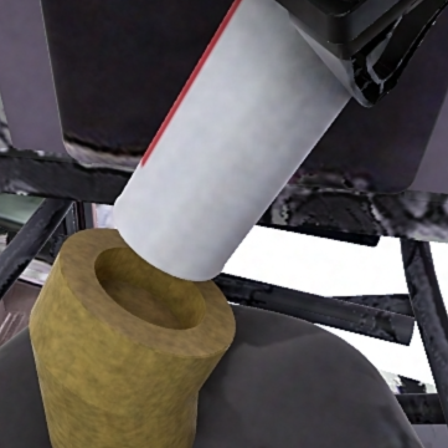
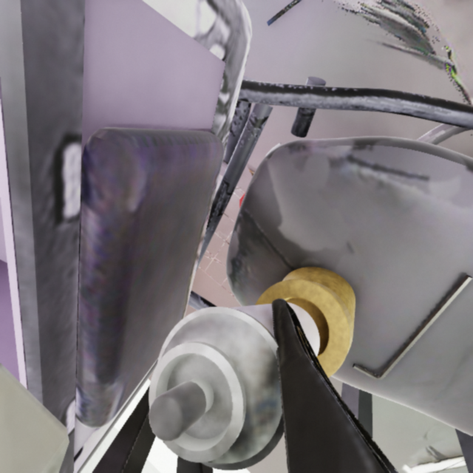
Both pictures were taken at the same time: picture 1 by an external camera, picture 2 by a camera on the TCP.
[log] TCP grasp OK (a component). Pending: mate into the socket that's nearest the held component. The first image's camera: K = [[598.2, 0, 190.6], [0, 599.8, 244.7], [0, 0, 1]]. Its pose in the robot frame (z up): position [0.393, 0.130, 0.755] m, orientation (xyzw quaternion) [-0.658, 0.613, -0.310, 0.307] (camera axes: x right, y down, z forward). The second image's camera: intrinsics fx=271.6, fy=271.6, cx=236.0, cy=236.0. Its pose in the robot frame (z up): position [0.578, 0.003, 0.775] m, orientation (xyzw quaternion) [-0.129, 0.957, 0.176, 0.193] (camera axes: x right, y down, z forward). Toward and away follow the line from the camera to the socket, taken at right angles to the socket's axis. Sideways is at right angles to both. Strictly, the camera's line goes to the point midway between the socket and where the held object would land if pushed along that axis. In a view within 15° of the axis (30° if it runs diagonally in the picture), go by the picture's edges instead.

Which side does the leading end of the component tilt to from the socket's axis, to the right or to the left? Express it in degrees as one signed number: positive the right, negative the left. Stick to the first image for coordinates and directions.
-4
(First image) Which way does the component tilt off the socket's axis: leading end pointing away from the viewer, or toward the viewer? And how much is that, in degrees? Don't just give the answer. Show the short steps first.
If it were straight, the component would be seen about 65° from end-on
It's seen about 61° from end-on
Its rear end leans 65 - 61 = 4° toward the viewer, so its leading end points away from the viewer
Answer: 4° away
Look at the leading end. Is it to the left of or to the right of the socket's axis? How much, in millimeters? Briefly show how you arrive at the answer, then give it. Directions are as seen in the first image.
Leading end at (169, 235), socket at (151, 286)
Gap along the axis ≈ 24.3 mm
Pushed straight in, it lands at (143, 280)
Its miss has a component of 9.5 px to the left
Scale that way ≈ 2.34 px/mm
Offset = 9.5 / 2.34 = 4.1 mm
Answer: 4.1 mm left
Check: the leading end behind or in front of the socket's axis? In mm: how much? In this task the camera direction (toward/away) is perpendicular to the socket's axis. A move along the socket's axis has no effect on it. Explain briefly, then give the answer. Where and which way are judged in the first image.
The first image: leading end at (169, 235), socket at (151, 286)
The second image: leading end at (284, 337), socket at (296, 329)
Let g be the gap along the axis, d the offset away from the first image's camera, and s the offset to the right in the first image
s ≈ -4.1 mm
In the first image it looks 21.2 mm out along the axis: 0.86 g + 0.5 d = 21.2
In the second image it looks 1.4 mm across the axis (down is positive): -0.88 d - 0.47 s = 1.4
Solving: g = 24.3 mm, d = 0.6 mm
Answer: 0.6 mm behind
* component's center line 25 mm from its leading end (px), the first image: (200, 189)
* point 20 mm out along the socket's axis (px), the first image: (172, 249)
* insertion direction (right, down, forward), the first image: [-0.46, 0.78, 0.42]
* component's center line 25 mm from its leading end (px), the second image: (276, 342)
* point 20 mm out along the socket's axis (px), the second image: (289, 332)
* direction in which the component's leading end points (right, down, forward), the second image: [0.36, 0.20, 0.91]
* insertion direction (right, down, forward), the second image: [0.45, 0.18, 0.87]
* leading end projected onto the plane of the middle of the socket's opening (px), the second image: (292, 333)
